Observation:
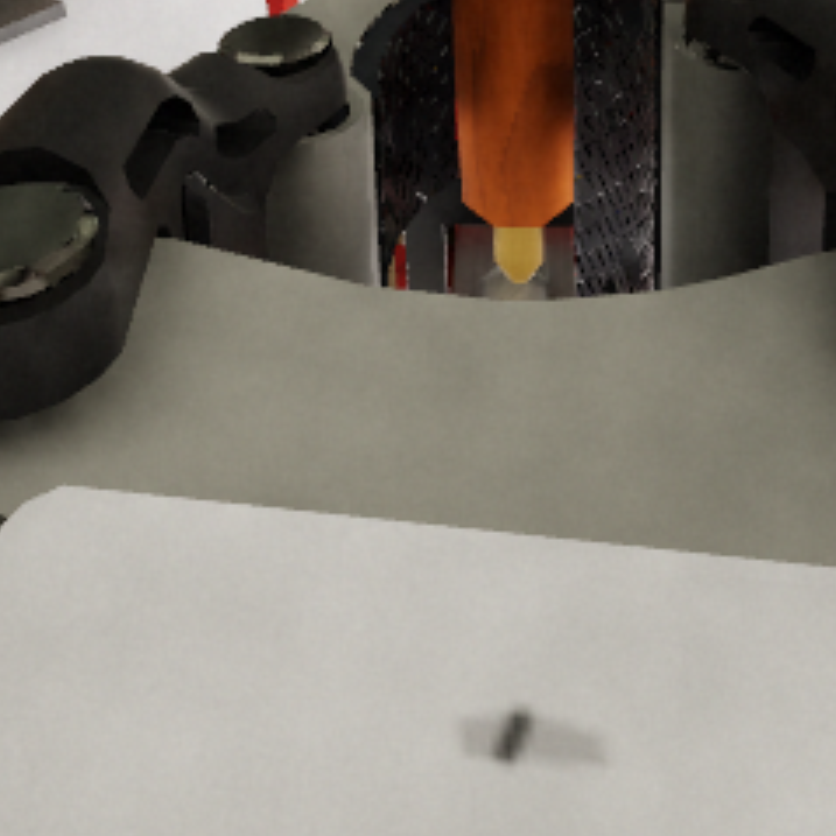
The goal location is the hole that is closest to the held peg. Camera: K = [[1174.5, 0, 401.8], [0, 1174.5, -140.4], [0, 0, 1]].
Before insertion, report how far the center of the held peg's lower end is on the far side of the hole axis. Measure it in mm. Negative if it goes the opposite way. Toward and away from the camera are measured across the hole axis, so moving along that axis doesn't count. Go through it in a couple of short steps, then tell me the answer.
Lower end at (519, 274), hole at (513, 289)
Gap along the axis ≈ 2.0 mm
Pushed straight in, it lands at (519, 286)
Its miss has a component of 2.8 px away from the camera
Scale that way ≈ 5.29 px/mm
Offset = 2.8 / 5.29 = 0.5 mm
Answer: 0.5

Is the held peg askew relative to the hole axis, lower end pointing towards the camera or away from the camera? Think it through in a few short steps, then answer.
If it were straight, the held peg would be seen about 51° from end-on
It's seen about 39° from end-on
Its back end leans 51 - 39 = 12° towards the camera, so its lower end points away from the camera
Answer: Away

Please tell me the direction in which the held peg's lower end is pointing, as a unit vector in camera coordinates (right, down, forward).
[0.07, 0.85, 0.51]

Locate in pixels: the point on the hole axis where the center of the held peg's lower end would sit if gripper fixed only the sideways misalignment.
(513, 276)

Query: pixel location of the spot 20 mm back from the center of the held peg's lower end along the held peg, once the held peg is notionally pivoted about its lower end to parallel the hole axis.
(515, 138)
